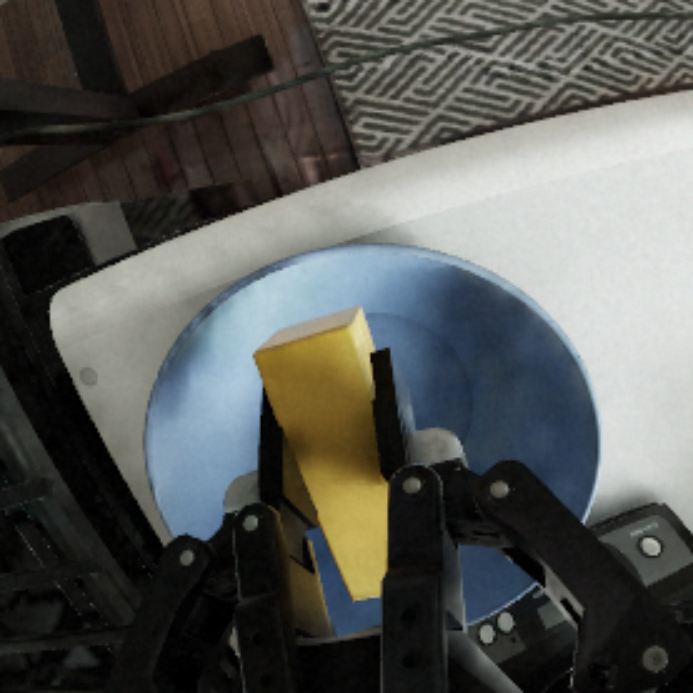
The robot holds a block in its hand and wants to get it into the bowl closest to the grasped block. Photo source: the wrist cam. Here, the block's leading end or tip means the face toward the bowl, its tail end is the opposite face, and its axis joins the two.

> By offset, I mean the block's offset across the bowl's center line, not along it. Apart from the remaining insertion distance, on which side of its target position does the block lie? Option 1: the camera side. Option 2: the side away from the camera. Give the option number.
1
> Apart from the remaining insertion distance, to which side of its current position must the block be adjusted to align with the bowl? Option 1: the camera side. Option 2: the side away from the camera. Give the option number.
2
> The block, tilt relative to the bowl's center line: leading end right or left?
Right
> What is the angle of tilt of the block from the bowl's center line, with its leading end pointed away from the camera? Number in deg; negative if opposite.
+4.5
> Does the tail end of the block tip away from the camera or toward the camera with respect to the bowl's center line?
Toward
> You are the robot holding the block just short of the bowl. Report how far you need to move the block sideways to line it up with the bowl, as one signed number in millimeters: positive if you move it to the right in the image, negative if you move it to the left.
+5.0 mm
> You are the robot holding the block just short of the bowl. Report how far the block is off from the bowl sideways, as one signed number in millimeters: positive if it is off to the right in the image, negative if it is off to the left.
-5.0 mm
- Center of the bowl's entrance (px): [374, 486]
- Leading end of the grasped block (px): [359, 440]
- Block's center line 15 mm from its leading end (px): [355, 460]
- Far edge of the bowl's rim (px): [371, 641]
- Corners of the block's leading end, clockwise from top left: [275, 330], [361, 303], [435, 535], [359, 552]
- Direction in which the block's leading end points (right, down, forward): [0.05, -0.30, 0.95]
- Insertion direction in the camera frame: [-0.02, -0.38, 0.93]
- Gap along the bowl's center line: 12.5 mm
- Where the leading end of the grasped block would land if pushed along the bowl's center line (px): [360, 422]
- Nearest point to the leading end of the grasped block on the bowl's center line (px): [374, 506]
